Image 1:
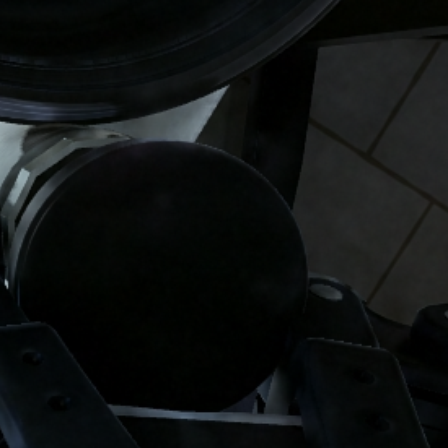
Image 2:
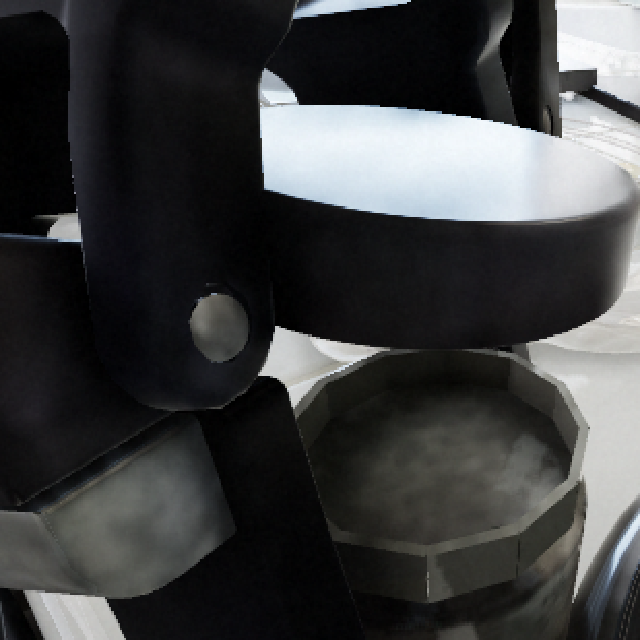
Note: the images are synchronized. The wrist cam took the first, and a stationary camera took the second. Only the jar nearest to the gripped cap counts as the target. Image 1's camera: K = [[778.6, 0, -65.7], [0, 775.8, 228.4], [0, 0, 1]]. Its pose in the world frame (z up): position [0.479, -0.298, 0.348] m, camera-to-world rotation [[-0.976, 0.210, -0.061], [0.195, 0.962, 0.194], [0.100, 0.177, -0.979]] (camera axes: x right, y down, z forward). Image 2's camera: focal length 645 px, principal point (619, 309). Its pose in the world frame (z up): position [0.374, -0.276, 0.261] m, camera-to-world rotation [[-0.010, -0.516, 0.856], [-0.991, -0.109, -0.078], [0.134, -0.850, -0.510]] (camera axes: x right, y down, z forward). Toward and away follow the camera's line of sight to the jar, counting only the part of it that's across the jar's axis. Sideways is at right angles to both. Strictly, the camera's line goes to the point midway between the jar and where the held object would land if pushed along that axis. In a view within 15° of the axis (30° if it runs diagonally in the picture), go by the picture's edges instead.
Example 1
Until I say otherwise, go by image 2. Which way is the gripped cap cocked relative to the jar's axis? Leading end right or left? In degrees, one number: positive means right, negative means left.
-3
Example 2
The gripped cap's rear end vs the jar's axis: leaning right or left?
right
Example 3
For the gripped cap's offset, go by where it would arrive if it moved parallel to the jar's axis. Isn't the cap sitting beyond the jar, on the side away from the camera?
Yes
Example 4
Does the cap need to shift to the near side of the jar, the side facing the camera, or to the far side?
near
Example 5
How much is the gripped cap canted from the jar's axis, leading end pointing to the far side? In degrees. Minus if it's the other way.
-5
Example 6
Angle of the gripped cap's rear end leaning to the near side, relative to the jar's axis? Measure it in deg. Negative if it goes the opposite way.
-5
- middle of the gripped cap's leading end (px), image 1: (143, 274)
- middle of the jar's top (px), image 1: (104, 235)
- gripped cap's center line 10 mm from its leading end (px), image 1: (160, 288)
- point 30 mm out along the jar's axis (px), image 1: (164, 270)
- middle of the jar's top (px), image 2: (440, 428)
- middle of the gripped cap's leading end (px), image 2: (428, 250)
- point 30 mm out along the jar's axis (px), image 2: (438, 212)
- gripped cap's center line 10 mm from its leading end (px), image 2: (432, 161)
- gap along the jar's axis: 24.6 mm
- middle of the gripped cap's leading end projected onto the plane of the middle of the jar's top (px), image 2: (431, 419)
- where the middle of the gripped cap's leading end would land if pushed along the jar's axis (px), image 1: (97, 244)
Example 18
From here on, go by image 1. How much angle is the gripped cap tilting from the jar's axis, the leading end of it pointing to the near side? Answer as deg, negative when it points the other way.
-5
